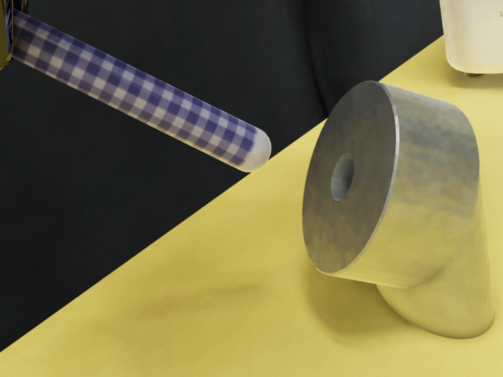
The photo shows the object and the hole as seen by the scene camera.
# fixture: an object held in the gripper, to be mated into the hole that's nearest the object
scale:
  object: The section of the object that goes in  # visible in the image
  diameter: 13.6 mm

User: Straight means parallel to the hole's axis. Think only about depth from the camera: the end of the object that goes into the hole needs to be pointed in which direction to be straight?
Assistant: Toward the camera
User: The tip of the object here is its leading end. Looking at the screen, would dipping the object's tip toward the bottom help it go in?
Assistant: No
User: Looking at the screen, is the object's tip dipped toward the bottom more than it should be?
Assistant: Yes
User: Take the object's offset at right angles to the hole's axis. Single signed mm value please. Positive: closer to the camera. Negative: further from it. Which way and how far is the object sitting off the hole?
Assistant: -10
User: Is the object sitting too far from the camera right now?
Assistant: Yes
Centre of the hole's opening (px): (341, 176)
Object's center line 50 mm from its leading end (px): (114, 80)
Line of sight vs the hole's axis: 65.5°
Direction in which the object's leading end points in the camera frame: [0.84, 0.41, 0.35]
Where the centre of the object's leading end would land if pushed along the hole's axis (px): (329, 173)
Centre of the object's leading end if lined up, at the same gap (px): (276, 161)
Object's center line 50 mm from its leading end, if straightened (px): (100, 119)
